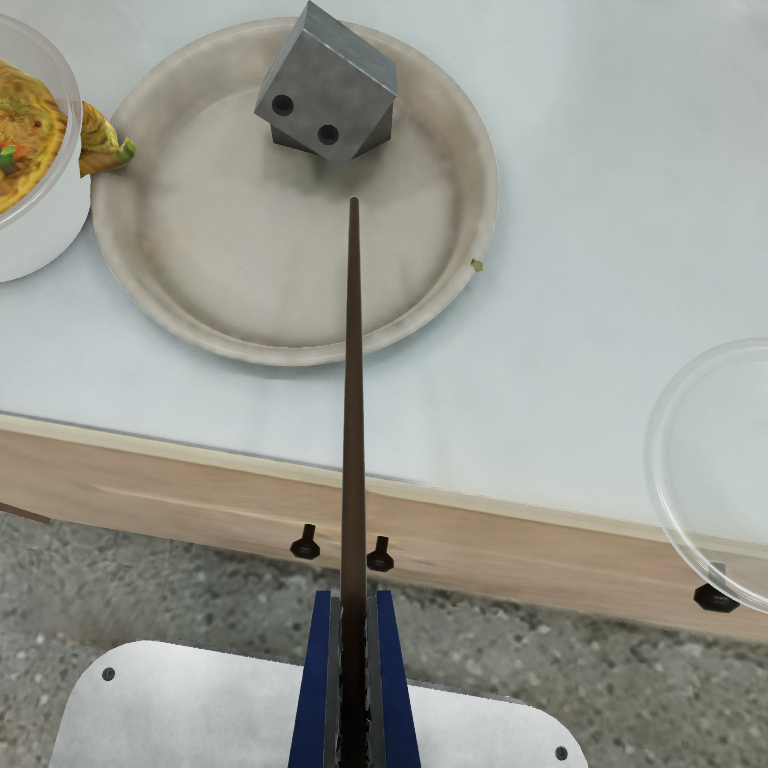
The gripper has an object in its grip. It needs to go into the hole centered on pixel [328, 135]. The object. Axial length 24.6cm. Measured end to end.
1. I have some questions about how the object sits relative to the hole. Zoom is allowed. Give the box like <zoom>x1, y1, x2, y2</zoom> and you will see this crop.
<zoom>260, 110, 410, 260</zoom>
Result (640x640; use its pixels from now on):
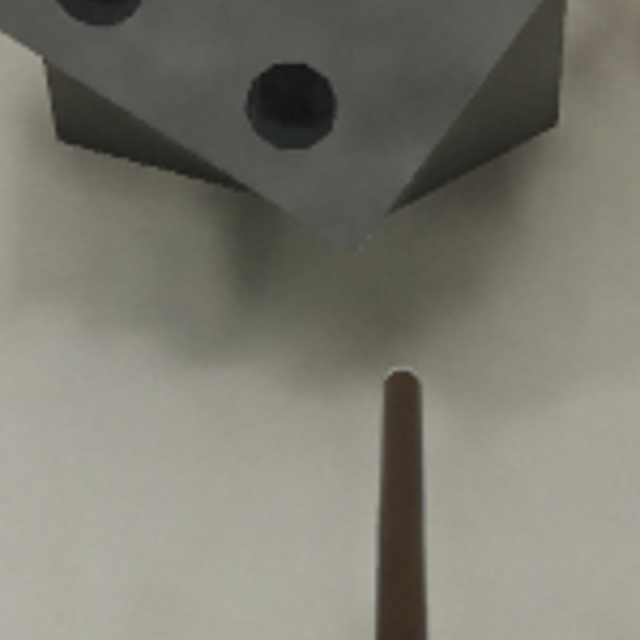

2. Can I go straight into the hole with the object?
No. Swing the object's tail end 7° toward the camera, pivoting on its leading end. Move the object 1.28 cm left and 0.96 cm toward the camera. Then guide it straight in.

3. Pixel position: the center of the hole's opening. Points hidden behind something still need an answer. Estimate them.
(291, 106)

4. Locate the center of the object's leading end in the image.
(402, 378)

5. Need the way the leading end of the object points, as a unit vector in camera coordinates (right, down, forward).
[-0.02, -0.79, 0.61]

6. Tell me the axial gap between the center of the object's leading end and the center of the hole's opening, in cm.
3.54

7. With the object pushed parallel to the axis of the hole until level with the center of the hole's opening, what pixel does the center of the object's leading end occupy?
(407, 203)

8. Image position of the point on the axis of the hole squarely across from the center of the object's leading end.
(275, 278)
